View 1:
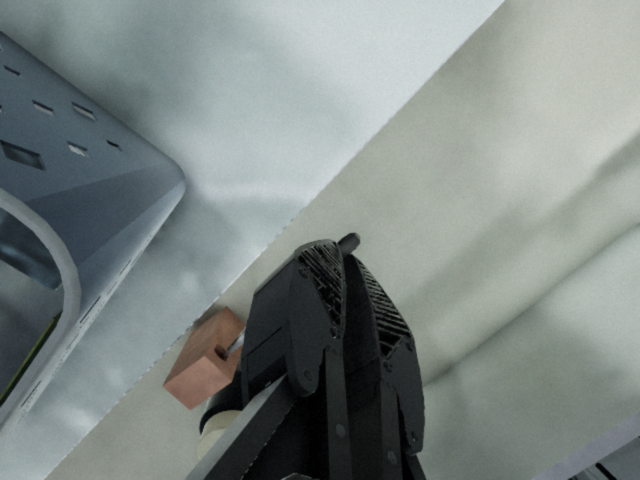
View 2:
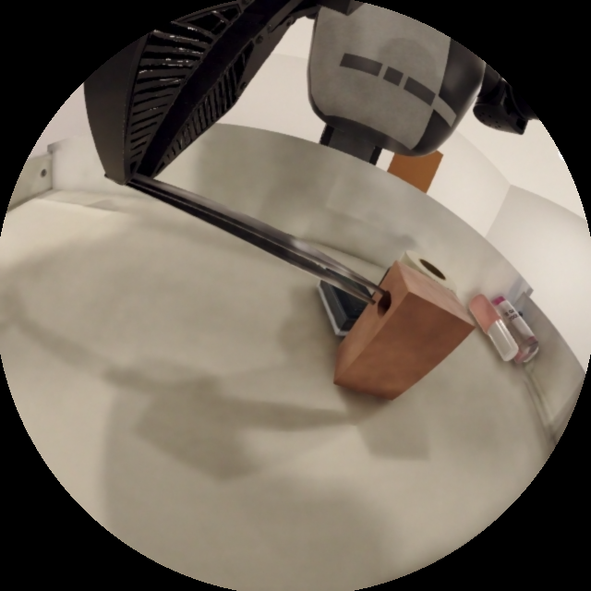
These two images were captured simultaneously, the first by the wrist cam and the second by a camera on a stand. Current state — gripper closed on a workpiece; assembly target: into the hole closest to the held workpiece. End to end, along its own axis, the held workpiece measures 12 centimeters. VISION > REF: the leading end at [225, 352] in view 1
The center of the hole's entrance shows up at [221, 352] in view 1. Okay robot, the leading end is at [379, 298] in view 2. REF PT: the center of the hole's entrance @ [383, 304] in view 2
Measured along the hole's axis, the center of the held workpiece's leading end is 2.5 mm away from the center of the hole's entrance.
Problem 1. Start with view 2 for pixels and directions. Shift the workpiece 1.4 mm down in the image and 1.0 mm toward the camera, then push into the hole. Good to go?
No. Tilt the workpiece's back end 5.2° down in the image and 13.6° away from the camera, pivoting on its leading end. Then make that move, and guide it straight in.
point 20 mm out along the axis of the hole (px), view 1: [244, 336]
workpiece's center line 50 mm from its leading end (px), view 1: [273, 310]
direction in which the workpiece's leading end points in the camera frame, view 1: [-0.66, 0.61, 0.44]
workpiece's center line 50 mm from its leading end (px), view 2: [258, 233]
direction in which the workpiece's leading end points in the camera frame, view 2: [0.88, 0.42, 0.24]
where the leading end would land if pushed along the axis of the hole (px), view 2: [384, 300]
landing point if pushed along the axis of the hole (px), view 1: [222, 354]
